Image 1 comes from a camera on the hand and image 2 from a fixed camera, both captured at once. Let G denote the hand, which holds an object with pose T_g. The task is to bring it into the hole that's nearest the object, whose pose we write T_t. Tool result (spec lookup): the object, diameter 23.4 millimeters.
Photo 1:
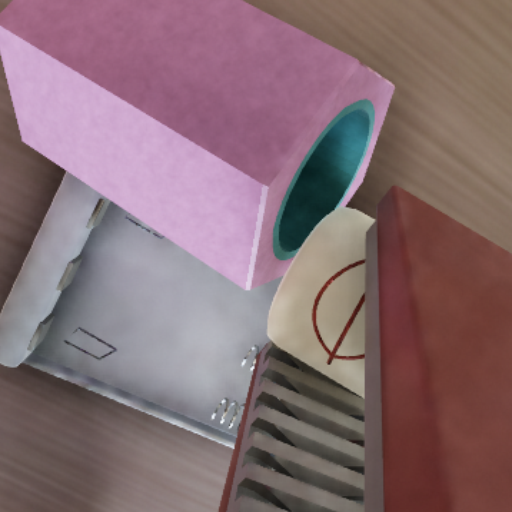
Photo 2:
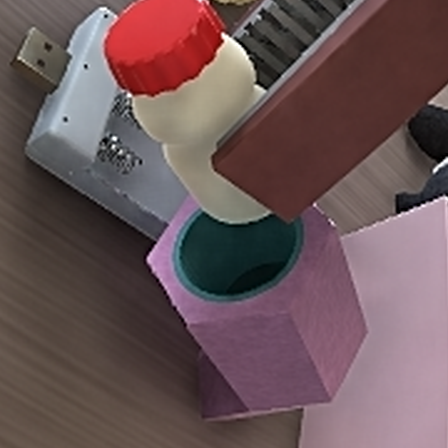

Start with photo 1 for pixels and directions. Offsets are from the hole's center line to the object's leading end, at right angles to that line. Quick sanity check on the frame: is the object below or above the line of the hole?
Below
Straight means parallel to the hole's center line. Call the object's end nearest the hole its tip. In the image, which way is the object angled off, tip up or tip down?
Tip down
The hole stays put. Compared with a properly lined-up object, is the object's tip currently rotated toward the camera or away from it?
The tip is rotated 4.7° toward the camera.
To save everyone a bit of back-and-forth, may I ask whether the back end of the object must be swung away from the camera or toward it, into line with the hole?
Toward
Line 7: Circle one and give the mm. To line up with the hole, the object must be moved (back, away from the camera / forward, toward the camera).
Back, away from the camera, 1 mm
